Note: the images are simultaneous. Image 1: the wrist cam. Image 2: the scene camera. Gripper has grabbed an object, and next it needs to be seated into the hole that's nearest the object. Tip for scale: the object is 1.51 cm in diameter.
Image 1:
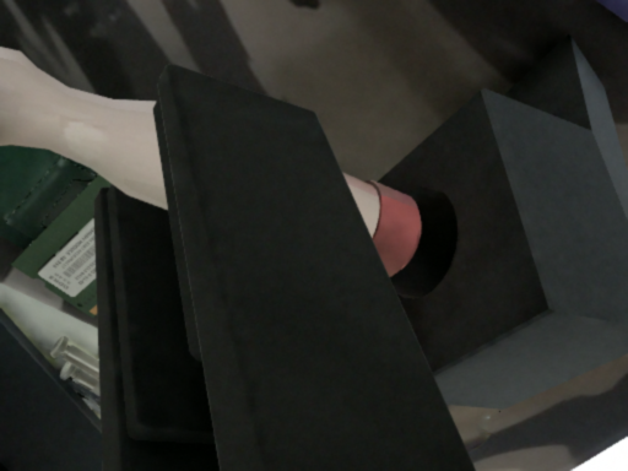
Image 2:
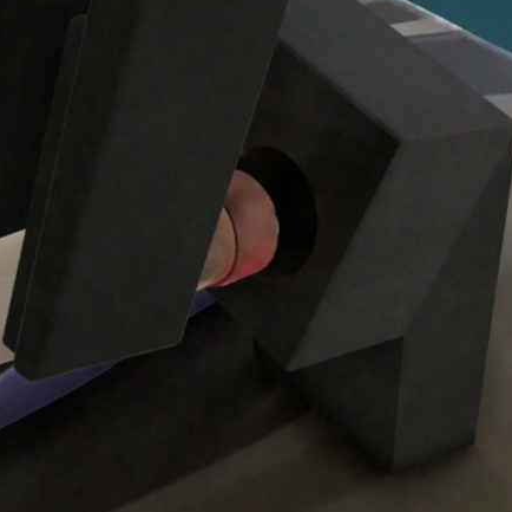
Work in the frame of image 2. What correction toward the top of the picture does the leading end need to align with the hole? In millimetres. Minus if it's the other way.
0.2
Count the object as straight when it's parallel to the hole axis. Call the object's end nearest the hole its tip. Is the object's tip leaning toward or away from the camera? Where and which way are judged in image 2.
It's leaning toward the camera.
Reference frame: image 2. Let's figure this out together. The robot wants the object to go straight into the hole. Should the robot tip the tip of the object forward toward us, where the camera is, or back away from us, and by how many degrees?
Back away from us, 5 degrees.
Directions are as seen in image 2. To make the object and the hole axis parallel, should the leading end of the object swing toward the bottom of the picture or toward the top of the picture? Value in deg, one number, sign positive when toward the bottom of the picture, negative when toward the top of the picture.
6
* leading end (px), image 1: x=398, y=238
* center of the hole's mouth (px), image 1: x=417, y=241
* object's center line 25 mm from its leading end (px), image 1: x=269, y=193
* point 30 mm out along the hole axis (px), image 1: x=265, y=206
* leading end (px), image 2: x=247, y=218
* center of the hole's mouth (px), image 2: x=264, y=213
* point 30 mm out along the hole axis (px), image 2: x=107, y=243
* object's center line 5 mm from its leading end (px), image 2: x=221, y=227
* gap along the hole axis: 3.8 mm
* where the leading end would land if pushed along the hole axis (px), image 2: x=265, y=215
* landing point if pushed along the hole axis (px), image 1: x=416, y=242
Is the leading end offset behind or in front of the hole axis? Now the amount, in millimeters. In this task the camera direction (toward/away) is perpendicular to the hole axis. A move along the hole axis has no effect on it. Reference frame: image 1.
0.2 mm behind
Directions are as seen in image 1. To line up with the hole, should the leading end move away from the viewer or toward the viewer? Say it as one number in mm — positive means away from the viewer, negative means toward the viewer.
-0.2
